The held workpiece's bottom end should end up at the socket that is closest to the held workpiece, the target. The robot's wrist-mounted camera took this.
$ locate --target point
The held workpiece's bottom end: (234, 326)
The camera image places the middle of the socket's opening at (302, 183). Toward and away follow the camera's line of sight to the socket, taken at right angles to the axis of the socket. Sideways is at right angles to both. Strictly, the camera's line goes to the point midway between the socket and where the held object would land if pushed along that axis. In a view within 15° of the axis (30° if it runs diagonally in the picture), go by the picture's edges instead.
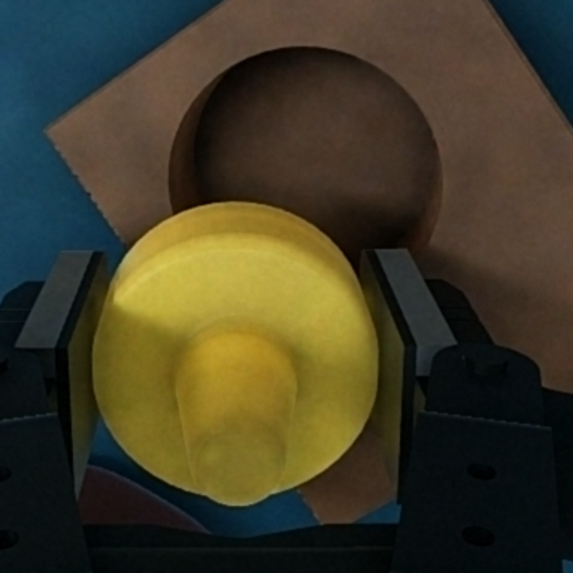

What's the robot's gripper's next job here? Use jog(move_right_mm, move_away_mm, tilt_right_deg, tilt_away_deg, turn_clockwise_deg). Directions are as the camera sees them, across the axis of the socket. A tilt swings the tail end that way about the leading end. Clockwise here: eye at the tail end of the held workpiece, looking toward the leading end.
jog(1.8, -22.5, -10, -1, 0)

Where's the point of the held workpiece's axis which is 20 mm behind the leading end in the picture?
(236, 388)

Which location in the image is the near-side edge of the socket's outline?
(352, 55)

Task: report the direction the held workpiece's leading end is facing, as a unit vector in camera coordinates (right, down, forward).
[0.00, -0.25, 0.97]

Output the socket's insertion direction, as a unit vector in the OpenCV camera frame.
[0.14, -0.17, 0.97]

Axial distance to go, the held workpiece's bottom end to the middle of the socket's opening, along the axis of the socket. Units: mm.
Hard to tell when looking along the axis: probably 0 to 16 mm. A look from the side would help.

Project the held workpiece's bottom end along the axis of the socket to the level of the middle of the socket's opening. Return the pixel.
(245, 301)

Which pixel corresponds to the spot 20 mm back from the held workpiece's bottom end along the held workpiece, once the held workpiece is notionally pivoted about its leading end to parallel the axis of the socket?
(214, 377)
